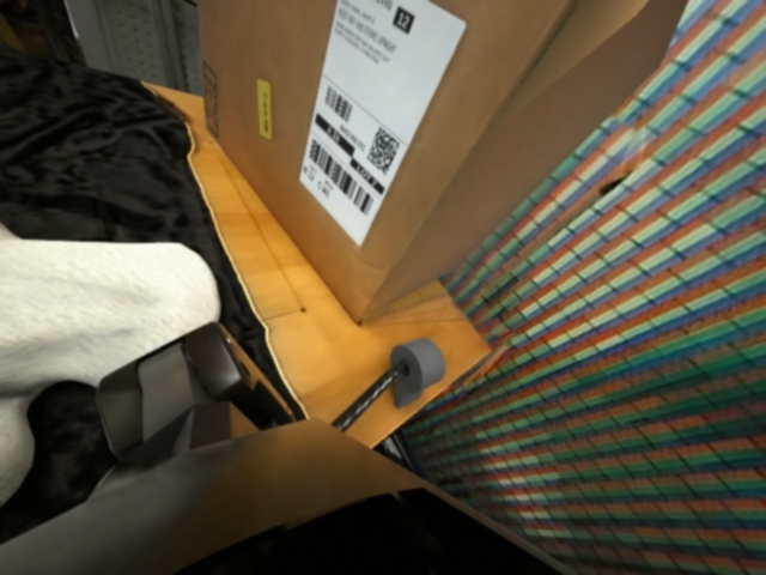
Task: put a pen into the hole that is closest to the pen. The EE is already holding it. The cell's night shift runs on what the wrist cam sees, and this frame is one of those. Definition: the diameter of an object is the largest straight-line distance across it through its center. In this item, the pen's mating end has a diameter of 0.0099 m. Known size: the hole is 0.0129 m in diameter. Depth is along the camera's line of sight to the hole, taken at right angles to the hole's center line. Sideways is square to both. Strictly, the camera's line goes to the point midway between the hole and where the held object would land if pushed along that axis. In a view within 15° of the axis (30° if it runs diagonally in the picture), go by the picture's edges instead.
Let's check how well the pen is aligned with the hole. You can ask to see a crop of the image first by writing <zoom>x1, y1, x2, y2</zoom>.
<zoom>350, 300, 470, 420</zoom>
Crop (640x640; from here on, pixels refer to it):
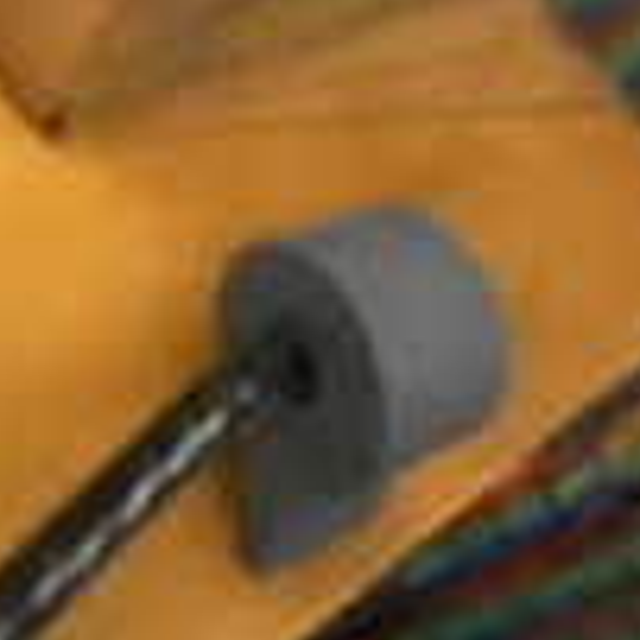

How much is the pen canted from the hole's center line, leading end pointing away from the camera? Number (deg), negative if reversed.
5

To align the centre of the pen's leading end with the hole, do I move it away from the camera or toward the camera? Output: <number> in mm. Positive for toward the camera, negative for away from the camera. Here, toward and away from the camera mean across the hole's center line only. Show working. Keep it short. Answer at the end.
Leading end at (292, 328), hole at (292, 369)
Gap along the axis ≈ 1.6 mm
Pushed straight in, it lands at (299, 325)
Its miss has a component of 22.2 px toward the camera
Scale that way ≈ 3.73 px/mm
Offset = 22.2 / 3.73 = 6.0 mm
So: -6.0

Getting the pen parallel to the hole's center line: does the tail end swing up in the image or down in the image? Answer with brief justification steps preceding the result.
Leading end at (292, 328)
50 mm back along its center line: (88, 529)
If it were straight, that would be at (26, 429)
The difference has a component of 115.7 px down in the image
At about 7.77 px/mm, that's 115.7 / 7.77 = 14.9 mm
Its tail end leans asin(14.9 / 50) = 17° that way, so its leading end points up in the image
So: up

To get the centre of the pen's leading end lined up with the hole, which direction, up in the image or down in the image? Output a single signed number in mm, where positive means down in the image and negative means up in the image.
6.0

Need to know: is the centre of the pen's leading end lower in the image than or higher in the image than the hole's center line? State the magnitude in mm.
6.0 mm higher
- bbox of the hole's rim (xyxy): [266, 329, 319, 409]
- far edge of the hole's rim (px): (270, 377)
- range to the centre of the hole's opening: 22.7 cm
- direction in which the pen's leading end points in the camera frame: [0.61, -0.32, 0.72]
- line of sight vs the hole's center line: 53°
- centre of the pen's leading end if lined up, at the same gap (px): (285, 372)
